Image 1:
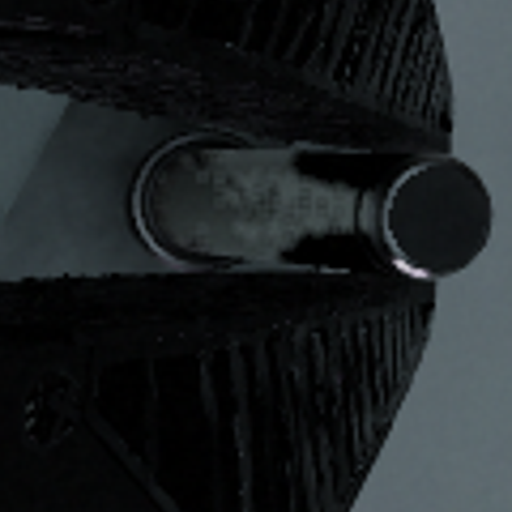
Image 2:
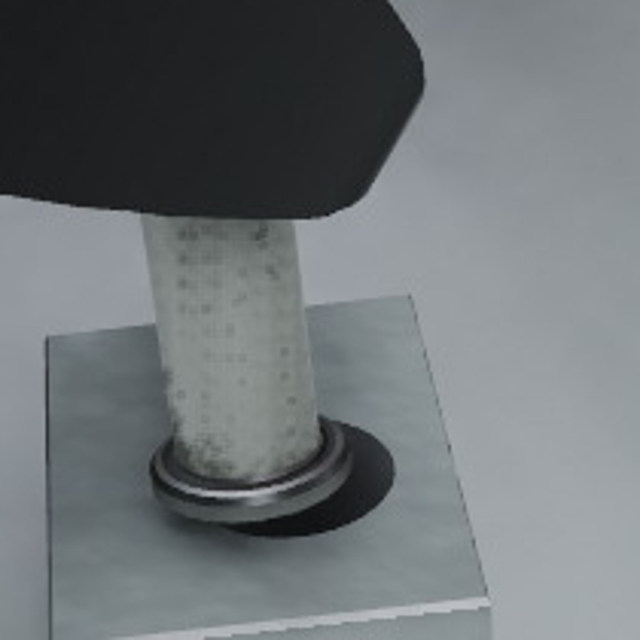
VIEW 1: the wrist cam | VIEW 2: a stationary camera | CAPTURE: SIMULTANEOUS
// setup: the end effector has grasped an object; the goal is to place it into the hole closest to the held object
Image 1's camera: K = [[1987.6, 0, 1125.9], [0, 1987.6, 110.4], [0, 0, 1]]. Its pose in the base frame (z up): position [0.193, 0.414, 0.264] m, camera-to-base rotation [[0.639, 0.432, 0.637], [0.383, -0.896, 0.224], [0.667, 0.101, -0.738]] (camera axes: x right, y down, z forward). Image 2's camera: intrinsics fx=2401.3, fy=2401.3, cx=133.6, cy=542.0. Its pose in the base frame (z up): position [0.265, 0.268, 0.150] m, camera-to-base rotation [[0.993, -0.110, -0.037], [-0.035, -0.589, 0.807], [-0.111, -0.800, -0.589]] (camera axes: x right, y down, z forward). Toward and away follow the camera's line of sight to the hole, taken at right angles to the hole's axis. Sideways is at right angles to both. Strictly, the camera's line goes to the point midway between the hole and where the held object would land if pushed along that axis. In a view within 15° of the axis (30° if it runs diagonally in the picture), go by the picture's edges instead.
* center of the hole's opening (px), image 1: [227, 192]
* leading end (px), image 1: [199, 200]
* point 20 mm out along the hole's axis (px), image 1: [295, 219]
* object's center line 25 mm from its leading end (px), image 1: [289, 206]
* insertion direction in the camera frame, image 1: [-0.67, -0.10, 0.74]
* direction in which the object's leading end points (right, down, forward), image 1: [-0.69, 0.01, 0.73]
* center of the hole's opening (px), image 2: [289, 475]
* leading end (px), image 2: [252, 475]
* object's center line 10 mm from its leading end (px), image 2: [235, 355]
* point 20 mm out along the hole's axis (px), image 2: [269, 244]
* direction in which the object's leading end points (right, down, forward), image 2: [0.14, 0.86, 0.50]
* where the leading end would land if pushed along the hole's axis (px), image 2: [253, 494]
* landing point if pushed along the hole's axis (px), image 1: [193, 198]
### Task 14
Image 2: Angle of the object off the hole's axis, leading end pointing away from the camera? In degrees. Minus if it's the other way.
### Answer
-6
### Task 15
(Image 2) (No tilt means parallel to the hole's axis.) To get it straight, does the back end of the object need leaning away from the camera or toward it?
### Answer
Toward the camera
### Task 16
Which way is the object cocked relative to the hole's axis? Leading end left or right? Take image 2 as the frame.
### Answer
right
